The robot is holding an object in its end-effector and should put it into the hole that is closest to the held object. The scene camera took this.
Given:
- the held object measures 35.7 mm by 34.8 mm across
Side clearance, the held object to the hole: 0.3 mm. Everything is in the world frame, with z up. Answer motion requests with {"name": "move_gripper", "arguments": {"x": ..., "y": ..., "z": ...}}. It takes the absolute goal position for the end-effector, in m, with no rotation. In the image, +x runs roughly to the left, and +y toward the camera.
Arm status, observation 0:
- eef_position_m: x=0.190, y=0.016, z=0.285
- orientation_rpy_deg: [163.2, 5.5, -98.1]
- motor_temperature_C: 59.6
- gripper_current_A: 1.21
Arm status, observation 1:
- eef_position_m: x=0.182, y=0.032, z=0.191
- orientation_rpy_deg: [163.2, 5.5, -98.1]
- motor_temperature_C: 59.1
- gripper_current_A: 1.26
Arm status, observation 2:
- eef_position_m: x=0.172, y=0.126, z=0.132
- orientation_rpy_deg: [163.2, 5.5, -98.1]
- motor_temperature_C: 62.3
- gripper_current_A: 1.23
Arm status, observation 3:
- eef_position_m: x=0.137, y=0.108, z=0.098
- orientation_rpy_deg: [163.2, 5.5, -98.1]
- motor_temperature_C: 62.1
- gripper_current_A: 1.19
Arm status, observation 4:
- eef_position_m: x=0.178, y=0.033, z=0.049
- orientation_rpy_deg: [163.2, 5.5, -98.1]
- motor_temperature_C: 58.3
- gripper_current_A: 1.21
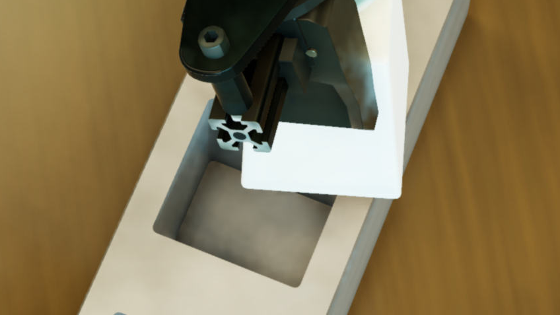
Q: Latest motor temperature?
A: 58.3 C
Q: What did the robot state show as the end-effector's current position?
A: x=0.178, y=0.033, z=0.049
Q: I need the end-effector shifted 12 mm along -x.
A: {"name": "move_gripper", "arguments": {"x": 0.166, "y": 0.033, "z": 0.049}}
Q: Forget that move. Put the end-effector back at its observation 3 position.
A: {"name": "move_gripper", "arguments": {"x": 0.137, "y": 0.108, "z": 0.098}}
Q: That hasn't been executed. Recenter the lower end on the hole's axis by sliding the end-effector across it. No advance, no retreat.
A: {"name": "move_gripper", "arguments": {"x": 0.193, "y": 0.044, "z": 0.049}}
